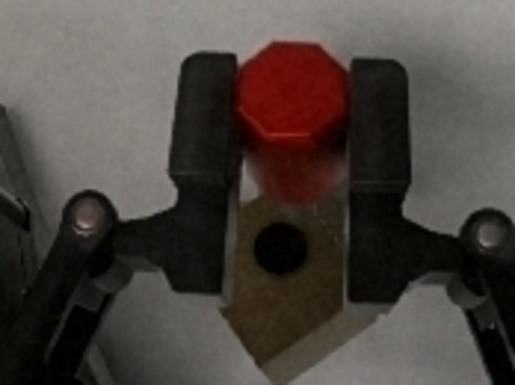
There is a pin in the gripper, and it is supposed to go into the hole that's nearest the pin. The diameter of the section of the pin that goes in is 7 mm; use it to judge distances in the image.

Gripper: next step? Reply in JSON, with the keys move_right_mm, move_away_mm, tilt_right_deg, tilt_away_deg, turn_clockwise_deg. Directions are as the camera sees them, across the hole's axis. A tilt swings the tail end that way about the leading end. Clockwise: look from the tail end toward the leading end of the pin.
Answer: {"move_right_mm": -6.3, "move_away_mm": -2.4, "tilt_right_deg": -3, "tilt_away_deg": 8, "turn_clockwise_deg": 0}
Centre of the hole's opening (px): (280, 247)
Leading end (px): (298, 207)
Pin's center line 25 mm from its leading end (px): (296, 164)
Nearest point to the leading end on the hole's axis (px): (272, 227)
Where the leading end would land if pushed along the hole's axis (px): (305, 228)
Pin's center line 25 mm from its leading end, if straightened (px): (282, 150)
